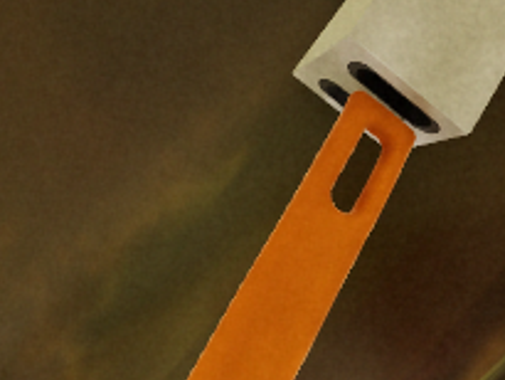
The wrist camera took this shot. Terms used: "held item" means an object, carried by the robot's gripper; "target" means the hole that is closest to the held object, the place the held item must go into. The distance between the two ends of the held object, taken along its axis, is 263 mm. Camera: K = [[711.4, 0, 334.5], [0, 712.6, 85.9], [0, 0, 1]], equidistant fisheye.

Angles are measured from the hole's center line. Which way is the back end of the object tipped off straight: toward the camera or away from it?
The back end is tipped toward the camera.

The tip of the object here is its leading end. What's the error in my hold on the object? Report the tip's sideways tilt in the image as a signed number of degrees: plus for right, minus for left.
-5°

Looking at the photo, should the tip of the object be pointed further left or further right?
It should be pointed further right.
